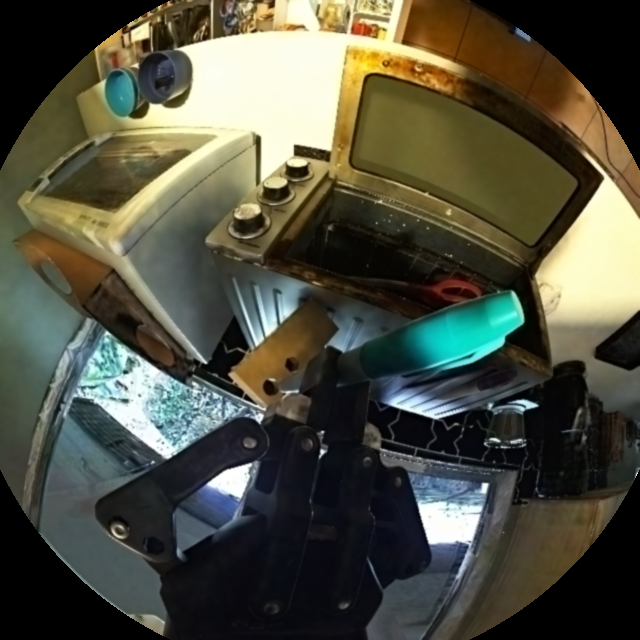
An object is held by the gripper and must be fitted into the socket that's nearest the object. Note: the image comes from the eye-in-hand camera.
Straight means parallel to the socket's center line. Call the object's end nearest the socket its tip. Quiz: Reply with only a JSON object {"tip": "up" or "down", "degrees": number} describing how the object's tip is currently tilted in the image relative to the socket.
{"tip": "down", "degrees": 3}
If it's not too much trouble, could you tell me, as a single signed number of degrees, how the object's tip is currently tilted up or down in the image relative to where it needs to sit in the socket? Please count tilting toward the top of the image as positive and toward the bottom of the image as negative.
-3°
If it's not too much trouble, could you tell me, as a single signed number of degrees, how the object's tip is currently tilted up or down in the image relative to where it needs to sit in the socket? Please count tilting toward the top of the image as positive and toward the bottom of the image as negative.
-3°
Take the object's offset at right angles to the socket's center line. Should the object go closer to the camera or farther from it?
Closer
